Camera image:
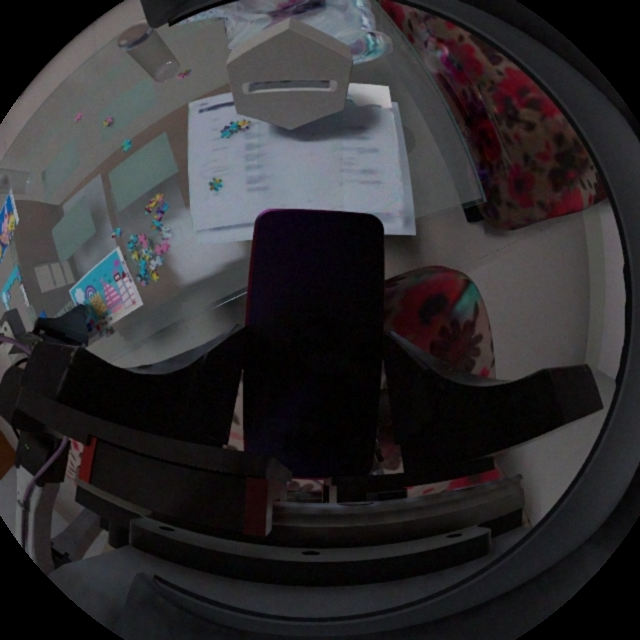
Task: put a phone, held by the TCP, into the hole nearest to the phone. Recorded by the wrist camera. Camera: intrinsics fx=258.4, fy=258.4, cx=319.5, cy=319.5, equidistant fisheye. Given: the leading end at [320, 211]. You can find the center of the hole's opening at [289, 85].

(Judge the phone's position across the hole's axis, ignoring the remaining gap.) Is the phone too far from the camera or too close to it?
Too close to the camera, by 10.1 mm.

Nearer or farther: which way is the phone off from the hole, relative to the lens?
Nearer

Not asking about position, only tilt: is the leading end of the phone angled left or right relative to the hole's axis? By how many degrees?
5 deg right

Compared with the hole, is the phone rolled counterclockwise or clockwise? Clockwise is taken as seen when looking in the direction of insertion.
counterclockwise

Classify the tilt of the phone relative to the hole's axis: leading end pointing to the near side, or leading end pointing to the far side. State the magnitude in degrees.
4 deg to the near side

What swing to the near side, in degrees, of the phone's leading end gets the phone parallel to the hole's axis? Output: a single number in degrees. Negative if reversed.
-4
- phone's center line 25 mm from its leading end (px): [318, 247]
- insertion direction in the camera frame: [-0.04, -0.99, 0.12]
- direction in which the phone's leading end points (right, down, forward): [0.05, -1.00, 0.06]
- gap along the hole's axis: 171.7 mm
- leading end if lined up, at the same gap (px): [284, 219]
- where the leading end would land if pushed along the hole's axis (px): [312, 77]
